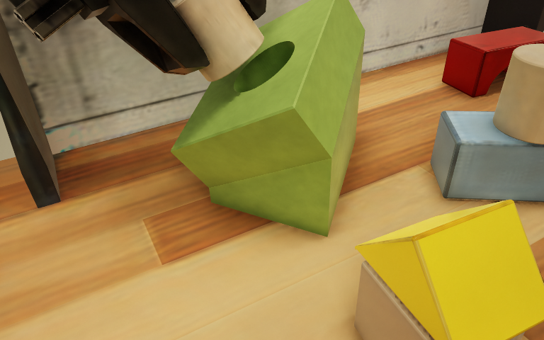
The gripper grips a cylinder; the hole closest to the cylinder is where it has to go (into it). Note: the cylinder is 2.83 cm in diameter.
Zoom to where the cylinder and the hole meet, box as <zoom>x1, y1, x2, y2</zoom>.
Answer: <zoom>150, 0, 320, 170</zoom>
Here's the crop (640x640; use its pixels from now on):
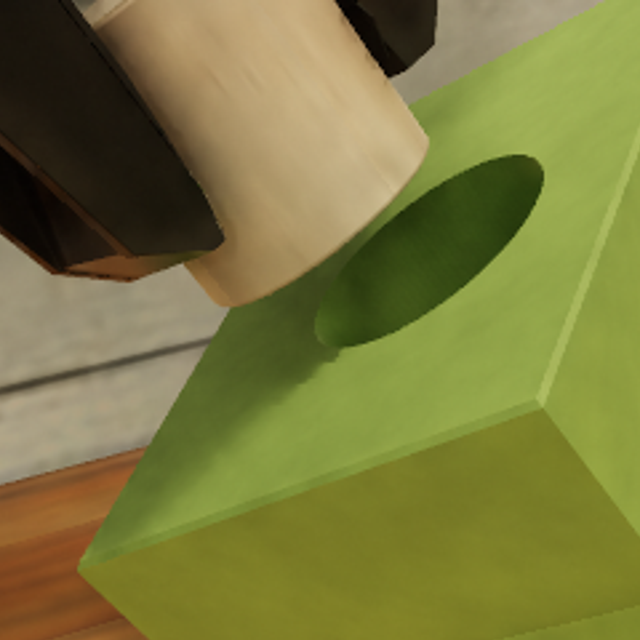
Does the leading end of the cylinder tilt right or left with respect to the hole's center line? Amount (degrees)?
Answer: left, 2°
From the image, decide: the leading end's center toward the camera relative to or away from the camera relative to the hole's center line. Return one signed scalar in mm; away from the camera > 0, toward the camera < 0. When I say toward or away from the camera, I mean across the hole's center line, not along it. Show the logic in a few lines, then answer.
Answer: Leading end at [321, 222], hole at [425, 249]
Gap along the axis ≈ 7.6 mm
Pushed straight in, it lands at [364, 276]
Its miss has a component of 17.4 px away from the camera
Scale that way ≈ 3.24 px/mm
Offset = 17.4 / 3.24 = 5.4 mm
So: 5.4
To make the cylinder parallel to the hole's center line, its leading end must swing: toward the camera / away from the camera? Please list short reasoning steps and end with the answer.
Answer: If it were straight, the cylinder would be seen about 73° from end-on
It's seen about 77° from end-on
Its rear end leans 77 - 73 = 4° away from the camera, so its leading end points toward the camera
So: away
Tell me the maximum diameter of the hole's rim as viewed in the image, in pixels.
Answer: 282 px
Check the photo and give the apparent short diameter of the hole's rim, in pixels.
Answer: 98 px
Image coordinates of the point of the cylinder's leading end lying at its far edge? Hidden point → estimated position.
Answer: [304, 197]
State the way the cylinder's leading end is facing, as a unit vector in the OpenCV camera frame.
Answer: [0.56, 0.68, 0.47]
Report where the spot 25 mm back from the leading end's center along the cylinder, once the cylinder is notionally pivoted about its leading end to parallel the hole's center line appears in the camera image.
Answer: [163, 22]
